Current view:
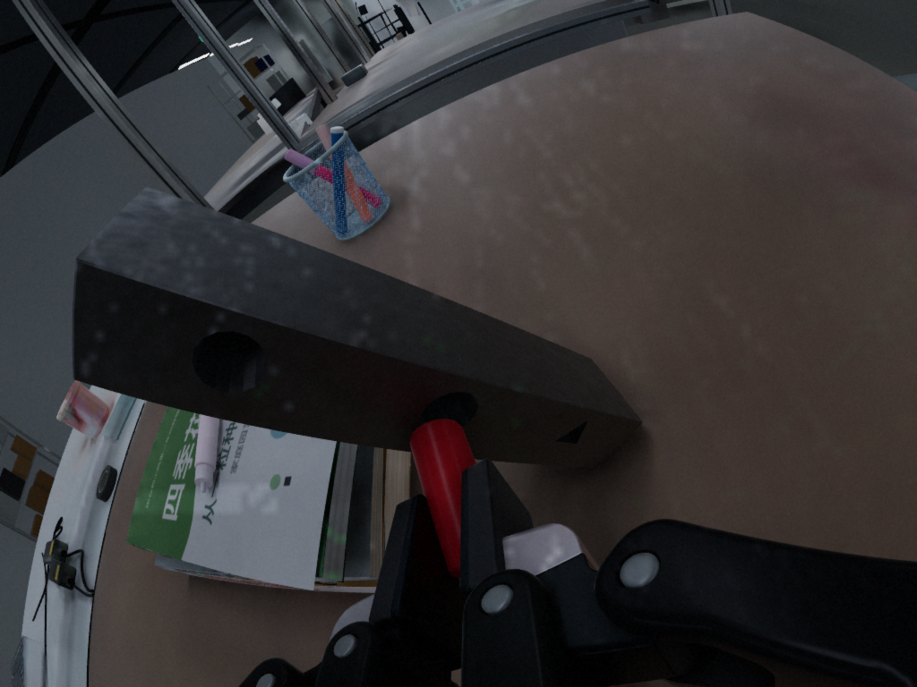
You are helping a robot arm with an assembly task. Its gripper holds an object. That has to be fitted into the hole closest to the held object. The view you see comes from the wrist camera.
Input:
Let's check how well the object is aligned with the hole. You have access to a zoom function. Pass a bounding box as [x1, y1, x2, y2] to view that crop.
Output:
[350, 330, 540, 520]
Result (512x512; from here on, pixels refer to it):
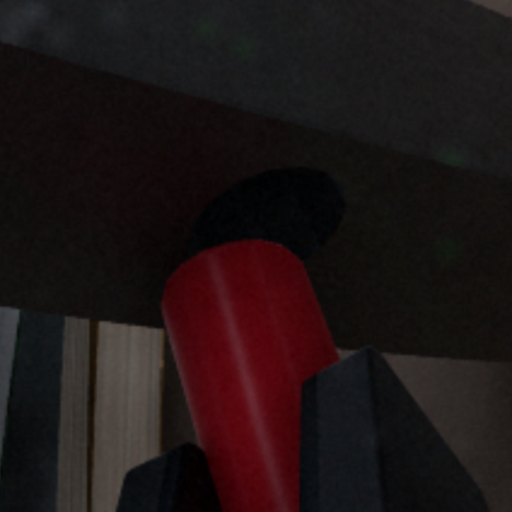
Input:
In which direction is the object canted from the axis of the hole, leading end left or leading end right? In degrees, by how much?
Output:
Right, 3 degrees
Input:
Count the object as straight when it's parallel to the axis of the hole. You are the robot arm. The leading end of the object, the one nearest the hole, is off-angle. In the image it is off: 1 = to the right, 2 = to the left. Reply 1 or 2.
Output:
1
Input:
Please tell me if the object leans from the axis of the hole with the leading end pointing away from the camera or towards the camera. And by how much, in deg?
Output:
Towards, 1 degree
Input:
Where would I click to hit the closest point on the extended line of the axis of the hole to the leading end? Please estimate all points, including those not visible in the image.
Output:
[282, 258]
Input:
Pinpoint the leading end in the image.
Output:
[229, 280]
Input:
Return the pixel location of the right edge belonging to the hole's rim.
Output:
[345, 193]
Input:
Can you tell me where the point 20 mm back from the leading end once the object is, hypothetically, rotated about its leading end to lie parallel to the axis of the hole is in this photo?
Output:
[296, 444]
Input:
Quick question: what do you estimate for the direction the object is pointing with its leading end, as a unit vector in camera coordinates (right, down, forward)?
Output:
[-0.29, -0.64, 0.71]
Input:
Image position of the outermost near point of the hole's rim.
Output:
[249, 176]
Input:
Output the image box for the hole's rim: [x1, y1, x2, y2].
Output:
[188, 167, 346, 279]
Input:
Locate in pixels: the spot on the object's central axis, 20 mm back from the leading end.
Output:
[286, 450]
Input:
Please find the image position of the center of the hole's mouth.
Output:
[268, 226]
